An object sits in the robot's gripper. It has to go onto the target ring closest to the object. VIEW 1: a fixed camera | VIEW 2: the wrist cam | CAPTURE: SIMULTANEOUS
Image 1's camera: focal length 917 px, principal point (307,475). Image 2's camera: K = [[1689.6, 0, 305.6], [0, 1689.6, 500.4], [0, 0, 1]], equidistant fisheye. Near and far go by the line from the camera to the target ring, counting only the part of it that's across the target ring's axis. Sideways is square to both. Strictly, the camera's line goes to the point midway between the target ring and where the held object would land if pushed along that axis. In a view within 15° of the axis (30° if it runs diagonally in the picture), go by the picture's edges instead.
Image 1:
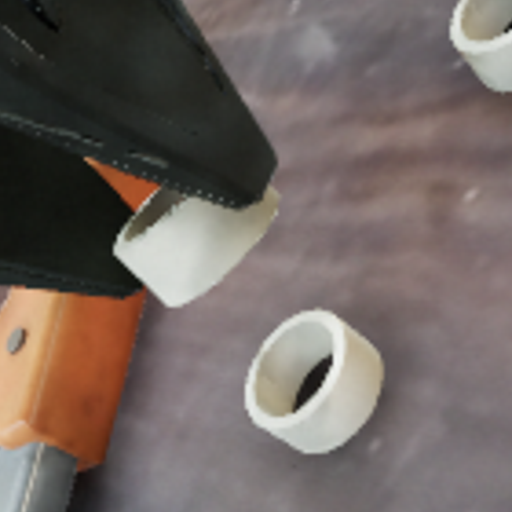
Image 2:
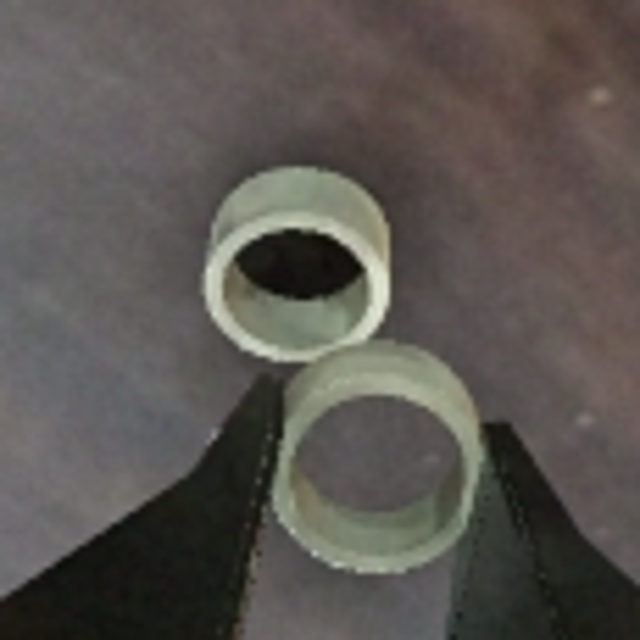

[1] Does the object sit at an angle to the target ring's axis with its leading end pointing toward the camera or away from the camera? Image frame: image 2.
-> away

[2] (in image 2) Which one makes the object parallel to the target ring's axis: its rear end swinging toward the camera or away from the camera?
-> away

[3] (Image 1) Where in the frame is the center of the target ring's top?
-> (292,368)

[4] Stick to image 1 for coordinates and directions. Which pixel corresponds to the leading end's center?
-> (222,250)

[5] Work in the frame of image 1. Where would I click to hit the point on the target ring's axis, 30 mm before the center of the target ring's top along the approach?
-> (149,270)

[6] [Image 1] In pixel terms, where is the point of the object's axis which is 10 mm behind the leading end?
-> (170,194)

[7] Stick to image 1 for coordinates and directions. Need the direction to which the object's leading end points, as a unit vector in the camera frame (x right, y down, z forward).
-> [0.64, 0.61, 0.46]

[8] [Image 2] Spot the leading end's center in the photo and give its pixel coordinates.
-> (375,437)

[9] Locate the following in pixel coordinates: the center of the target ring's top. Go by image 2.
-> (296,290)

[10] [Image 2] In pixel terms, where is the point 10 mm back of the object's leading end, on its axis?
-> (378,476)

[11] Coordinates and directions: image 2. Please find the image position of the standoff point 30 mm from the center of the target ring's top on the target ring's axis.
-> (282,465)

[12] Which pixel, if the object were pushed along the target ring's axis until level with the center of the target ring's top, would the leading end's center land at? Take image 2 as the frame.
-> (378,293)

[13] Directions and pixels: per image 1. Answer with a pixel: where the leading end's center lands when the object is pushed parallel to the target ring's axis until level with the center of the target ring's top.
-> (337,336)
